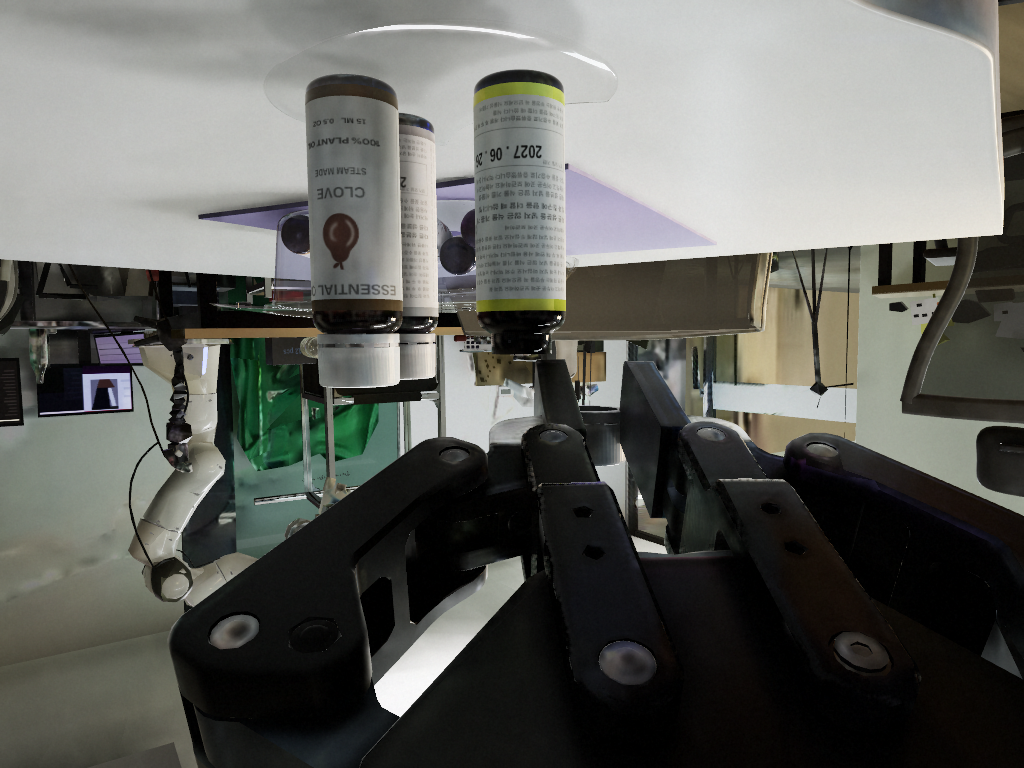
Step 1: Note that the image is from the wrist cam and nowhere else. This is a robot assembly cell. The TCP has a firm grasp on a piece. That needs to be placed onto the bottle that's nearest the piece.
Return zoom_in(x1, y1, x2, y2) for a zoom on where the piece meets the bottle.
zoom_in(440, 200, 710, 470)
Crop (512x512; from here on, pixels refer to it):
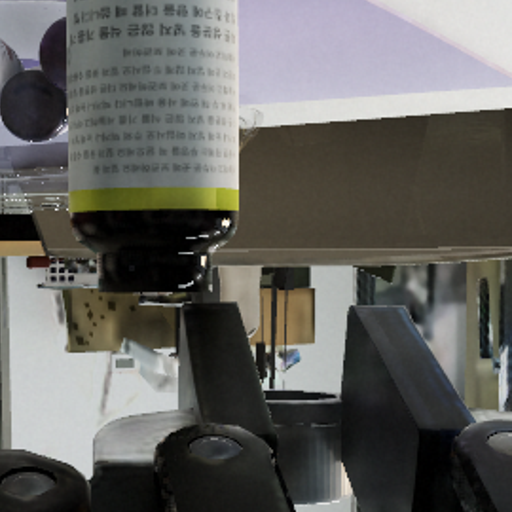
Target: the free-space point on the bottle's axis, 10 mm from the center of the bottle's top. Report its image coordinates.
x=155, y=362
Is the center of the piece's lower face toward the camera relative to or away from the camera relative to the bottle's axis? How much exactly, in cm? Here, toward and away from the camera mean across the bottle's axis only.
Hard to tell from this view: probably between 0.50 cm toward and 1.60 cm away. I'd look again from closer, or from another side.
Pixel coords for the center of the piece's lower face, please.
x=277, y=395
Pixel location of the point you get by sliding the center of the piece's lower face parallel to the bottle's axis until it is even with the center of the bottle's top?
x=277, y=290
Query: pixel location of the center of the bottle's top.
x=154, y=291
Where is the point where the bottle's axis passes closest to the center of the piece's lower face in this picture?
x=155, y=394
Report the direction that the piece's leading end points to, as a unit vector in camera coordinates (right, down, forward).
[0.01, -1.00, -0.05]
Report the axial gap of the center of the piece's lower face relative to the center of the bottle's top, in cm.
1.46 cm
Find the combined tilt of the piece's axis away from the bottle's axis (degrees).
2°
